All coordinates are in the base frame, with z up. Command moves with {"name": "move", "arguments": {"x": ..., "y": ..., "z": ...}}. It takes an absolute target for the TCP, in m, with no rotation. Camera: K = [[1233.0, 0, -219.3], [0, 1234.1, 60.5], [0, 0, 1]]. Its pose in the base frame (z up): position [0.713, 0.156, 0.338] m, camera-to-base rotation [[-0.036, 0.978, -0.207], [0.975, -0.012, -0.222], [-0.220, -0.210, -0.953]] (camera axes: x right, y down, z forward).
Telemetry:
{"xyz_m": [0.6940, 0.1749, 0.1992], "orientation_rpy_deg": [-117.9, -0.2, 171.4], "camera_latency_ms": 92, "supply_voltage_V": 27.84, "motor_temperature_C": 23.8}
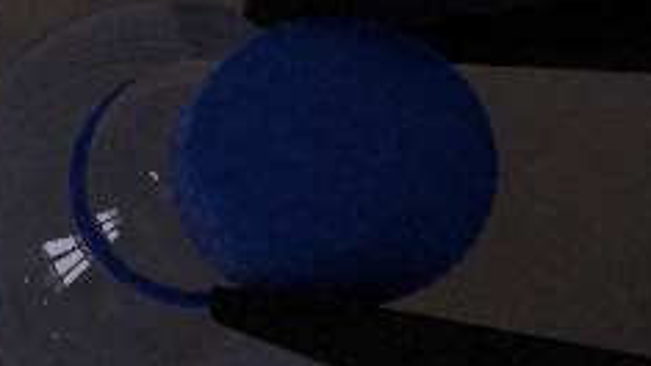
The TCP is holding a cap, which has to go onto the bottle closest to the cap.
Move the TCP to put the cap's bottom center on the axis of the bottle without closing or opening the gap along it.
{"name": "move", "arguments": {"x": 0.6935, "y": 0.1644, "z": 0.1992}}
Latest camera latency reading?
92 ms
